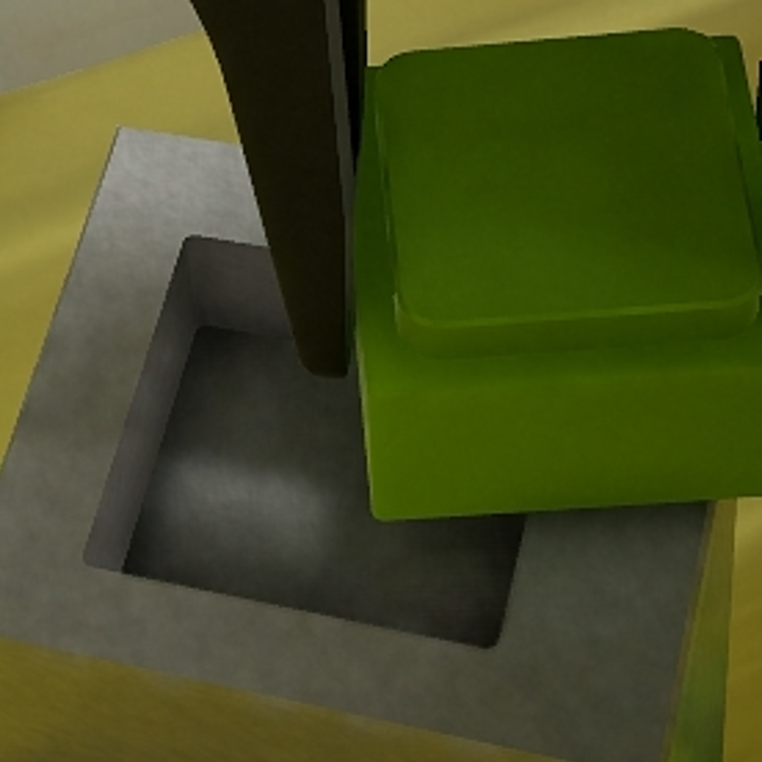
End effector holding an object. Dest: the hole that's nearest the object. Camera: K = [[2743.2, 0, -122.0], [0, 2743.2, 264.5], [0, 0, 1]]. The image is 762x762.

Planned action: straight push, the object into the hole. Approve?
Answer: Not yet. Roll the object 17° clockwise, as seen from its back end. Move the object 17.9 mm to the left and 7.9 mm nearer to the camera. Then slide it straight in.
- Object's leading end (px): [551, 343]
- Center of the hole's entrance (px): [331, 429]
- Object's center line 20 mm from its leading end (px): [559, 200]
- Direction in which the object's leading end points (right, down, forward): [0.17, 0.57, 0.80]
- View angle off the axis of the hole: 32°
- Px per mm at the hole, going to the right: 12.3
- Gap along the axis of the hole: 0.8 mm
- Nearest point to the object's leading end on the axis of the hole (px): [331, 424]
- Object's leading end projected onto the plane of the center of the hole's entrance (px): [551, 348]
